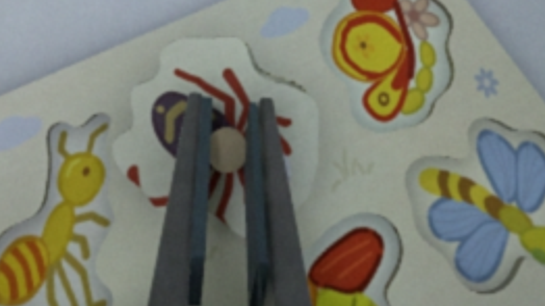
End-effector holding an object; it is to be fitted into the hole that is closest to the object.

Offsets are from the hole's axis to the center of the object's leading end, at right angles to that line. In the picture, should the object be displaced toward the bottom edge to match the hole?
No
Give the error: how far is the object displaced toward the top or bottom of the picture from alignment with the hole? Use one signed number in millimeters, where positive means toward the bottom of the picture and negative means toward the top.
+7.4 mm
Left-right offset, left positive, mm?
4.6 mm
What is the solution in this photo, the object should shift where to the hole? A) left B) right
B
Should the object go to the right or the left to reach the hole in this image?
The right
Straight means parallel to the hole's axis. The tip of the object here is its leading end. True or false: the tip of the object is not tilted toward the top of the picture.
False
